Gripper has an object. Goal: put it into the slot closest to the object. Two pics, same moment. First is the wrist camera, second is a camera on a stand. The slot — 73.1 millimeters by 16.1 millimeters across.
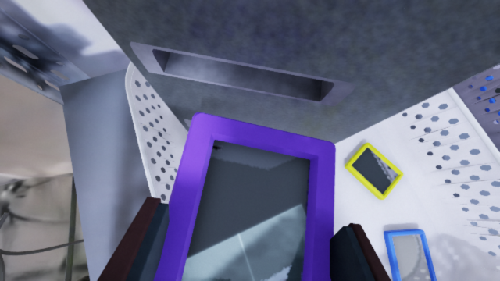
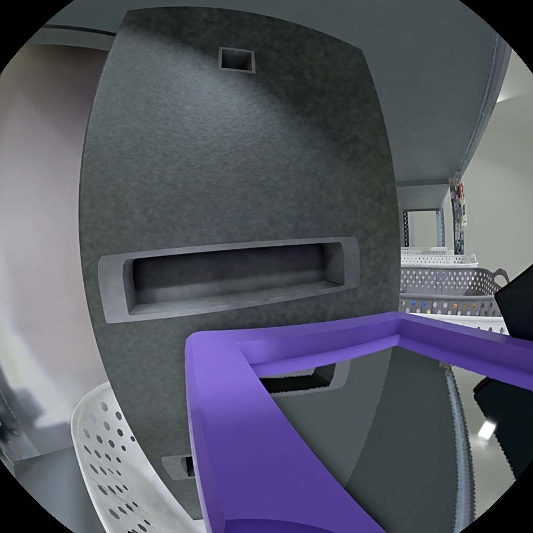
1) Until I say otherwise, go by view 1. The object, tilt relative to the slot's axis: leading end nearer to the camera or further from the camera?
Further
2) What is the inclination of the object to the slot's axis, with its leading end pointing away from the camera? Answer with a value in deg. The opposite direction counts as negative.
3
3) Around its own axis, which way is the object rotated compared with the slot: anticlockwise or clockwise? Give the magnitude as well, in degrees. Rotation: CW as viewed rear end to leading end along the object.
Clockwise, 7 degrees
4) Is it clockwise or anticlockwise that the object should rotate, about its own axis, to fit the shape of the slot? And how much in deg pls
Anticlockwise, 7 degrees
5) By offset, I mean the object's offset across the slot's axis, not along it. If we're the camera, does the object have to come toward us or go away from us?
toward us
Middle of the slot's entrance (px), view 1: (243, 77)
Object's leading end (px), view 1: (265, 130)
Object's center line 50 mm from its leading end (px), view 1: (249, 239)
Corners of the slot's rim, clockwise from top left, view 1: (149, 48), (337, 83), (320, 101), (164, 73)
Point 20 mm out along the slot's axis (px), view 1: (234, 121)
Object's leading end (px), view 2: (316, 344)
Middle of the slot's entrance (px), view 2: (246, 275)
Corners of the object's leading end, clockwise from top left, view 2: (185, 329), (395, 309), (391, 345), (189, 381)
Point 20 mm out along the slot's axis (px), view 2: (271, 286)
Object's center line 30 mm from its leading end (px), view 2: (397, 391)
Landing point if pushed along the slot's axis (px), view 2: (293, 328)
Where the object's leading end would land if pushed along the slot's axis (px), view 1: (269, 104)
